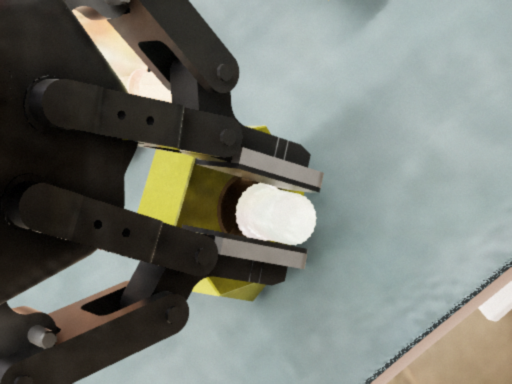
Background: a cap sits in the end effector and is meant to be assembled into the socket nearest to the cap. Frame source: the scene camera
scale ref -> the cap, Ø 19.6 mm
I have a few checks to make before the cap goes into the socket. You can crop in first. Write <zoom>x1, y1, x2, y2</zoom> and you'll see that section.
<zoom>170, 120, 340, 290</zoom>
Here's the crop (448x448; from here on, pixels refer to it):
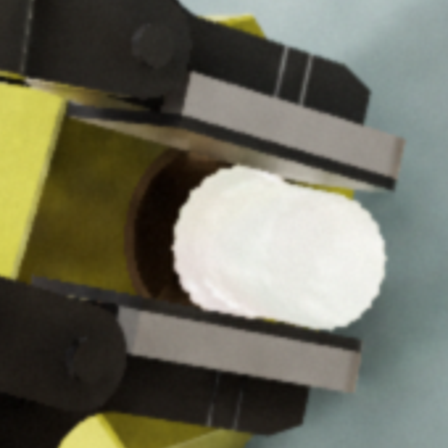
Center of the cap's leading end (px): [234, 241]
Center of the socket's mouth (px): [195, 235]
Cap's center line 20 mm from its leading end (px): [322, 255]
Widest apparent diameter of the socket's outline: 166 px
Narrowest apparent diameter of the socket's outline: 119 px
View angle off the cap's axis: 33 degrees
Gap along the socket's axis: 4.2 mm
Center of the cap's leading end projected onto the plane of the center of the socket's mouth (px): [212, 239]

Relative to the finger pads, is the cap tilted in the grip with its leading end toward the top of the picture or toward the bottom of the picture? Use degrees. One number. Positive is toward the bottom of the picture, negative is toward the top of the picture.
0

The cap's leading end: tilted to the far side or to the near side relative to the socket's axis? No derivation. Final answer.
Far side

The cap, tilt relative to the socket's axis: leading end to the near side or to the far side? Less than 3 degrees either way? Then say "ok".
Far side

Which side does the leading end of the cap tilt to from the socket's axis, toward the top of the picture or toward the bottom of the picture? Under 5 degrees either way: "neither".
neither

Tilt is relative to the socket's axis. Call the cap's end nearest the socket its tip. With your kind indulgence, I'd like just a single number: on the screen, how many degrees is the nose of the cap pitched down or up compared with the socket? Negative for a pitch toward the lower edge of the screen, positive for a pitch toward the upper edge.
+3°

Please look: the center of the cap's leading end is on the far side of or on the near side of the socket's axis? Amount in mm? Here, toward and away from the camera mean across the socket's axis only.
Far side, 3.1 mm

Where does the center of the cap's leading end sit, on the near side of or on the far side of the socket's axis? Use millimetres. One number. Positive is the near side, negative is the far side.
-3.1

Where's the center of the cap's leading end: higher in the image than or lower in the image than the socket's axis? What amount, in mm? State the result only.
Lower, 0.5 mm
